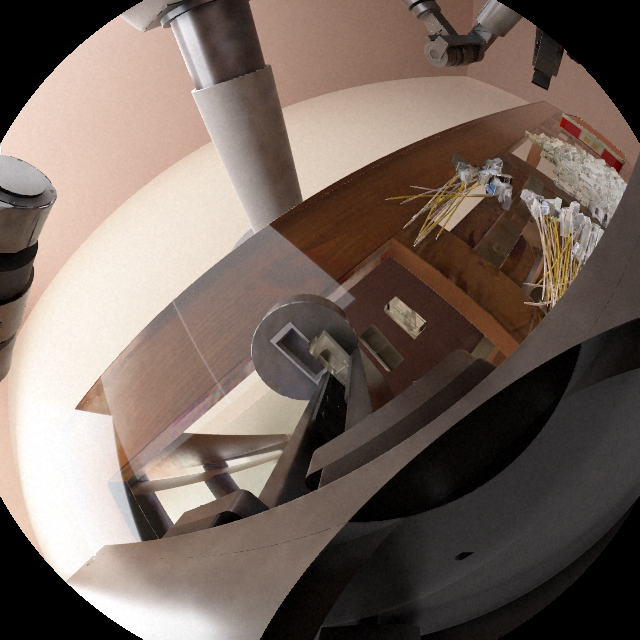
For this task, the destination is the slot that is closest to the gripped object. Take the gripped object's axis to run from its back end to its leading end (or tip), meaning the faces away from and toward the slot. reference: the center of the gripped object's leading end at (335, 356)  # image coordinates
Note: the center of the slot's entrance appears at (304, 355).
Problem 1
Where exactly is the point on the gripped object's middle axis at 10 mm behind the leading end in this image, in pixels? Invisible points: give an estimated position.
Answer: (336, 365)
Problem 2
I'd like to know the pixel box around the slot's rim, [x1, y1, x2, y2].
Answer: [275, 327, 333, 381]
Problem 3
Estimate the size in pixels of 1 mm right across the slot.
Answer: 2.0
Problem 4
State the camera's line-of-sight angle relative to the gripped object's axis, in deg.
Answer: 25°
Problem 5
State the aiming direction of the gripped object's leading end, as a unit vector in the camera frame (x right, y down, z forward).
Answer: [0.00, -0.28, 0.96]
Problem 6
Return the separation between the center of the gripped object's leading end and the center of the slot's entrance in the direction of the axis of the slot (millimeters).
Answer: 2.3 mm
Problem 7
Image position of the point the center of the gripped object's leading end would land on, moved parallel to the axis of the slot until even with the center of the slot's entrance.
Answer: (334, 354)
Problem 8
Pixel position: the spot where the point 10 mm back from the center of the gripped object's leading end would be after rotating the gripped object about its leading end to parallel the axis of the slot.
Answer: (336, 365)
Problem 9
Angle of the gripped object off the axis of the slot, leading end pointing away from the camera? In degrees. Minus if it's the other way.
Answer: -1
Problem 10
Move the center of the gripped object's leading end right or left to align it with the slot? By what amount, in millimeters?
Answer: left, 15.0 mm
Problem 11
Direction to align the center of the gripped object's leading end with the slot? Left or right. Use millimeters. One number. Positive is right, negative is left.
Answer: -15.0
